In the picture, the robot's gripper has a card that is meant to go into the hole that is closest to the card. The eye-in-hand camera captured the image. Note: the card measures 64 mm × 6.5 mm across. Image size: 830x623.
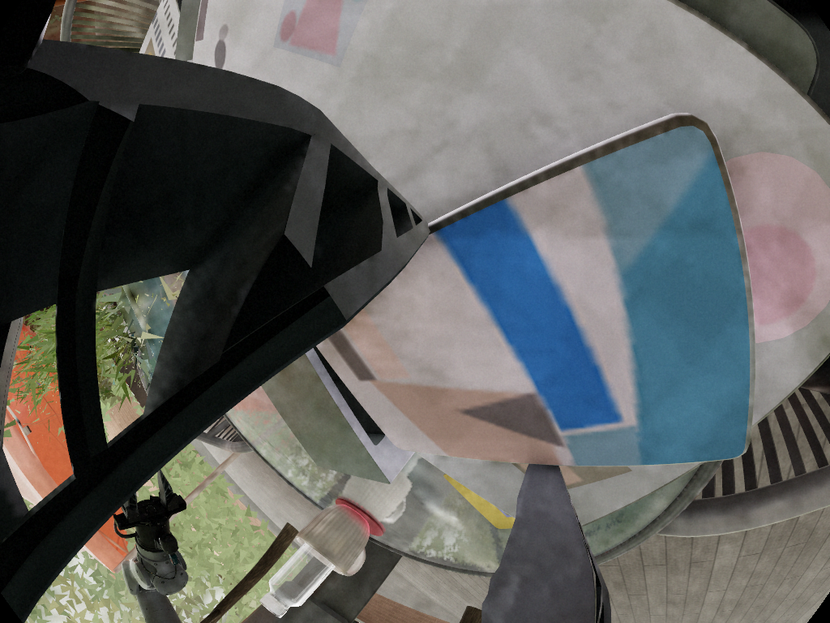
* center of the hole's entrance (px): [337, 371]
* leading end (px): [350, 379]
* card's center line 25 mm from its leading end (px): [397, 375]
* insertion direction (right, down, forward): [-0.74, 0.20, 0.64]
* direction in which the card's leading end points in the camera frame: [-0.67, 0.20, 0.72]
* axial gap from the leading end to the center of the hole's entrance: 6.8 mm
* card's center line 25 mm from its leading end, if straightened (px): [404, 374]
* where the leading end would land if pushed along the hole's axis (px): [338, 380]
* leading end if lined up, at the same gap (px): [349, 370]
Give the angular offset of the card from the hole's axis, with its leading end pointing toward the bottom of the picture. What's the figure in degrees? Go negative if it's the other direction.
0
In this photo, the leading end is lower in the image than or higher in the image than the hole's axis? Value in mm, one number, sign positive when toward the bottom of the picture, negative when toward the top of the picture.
3.1
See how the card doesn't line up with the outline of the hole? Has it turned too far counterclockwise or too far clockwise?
counterclockwise
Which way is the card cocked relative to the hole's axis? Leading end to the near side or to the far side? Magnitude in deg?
far side, 6°
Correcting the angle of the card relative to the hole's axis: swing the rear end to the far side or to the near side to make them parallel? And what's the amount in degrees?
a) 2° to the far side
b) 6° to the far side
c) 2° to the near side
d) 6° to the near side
b
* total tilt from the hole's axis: 6°
